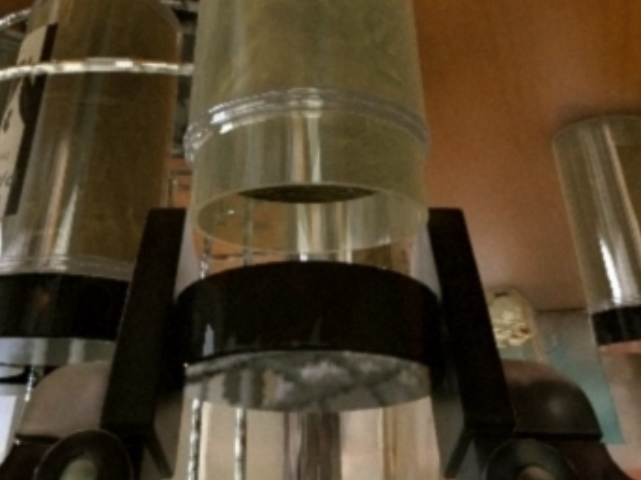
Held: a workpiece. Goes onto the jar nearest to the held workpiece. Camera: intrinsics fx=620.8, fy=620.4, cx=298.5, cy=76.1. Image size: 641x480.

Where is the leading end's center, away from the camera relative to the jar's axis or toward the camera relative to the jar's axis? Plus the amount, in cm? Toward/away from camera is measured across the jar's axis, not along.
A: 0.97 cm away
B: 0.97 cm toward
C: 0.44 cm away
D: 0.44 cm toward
A

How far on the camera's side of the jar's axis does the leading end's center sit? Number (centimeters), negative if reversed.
-0.97

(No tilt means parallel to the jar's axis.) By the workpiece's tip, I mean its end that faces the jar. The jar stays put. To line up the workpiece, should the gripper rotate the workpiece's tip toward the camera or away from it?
Rotate the tip 8° toward the camera.

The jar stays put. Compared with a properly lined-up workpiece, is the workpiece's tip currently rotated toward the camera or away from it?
The tip is rotated 8° away from the camera.
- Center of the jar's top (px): [308, 223]
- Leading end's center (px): [307, 309]
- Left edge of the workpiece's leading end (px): [177, 309]
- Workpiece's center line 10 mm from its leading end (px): [307, 371]
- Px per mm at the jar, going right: 5.9
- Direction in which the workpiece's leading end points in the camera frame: [0.00, -0.79, 0.62]

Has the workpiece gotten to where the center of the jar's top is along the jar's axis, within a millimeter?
No
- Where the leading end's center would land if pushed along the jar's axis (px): [306, 239]
